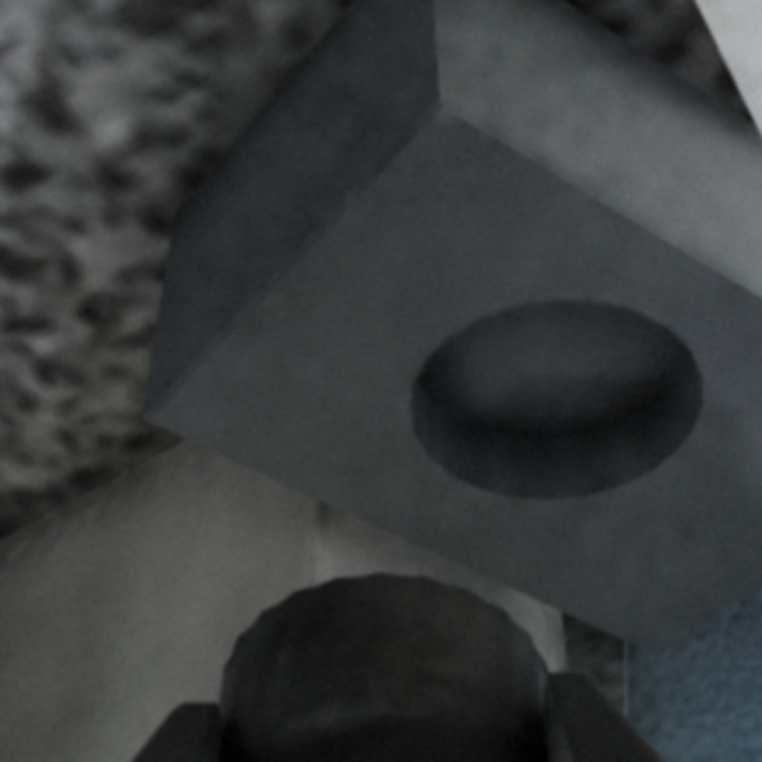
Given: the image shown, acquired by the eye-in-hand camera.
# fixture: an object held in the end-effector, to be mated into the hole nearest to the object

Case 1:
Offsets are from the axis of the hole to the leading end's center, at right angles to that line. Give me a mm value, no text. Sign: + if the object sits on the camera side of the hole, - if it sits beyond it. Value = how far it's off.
1.7

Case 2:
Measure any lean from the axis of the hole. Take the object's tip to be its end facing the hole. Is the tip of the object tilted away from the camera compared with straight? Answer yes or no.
yes

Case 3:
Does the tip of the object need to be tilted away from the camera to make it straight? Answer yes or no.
no

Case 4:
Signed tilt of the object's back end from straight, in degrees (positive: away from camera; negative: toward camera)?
-10°

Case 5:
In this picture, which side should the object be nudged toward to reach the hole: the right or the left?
It should be nudged toward the right.

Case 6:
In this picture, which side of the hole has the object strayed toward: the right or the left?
It has strayed toward the left.
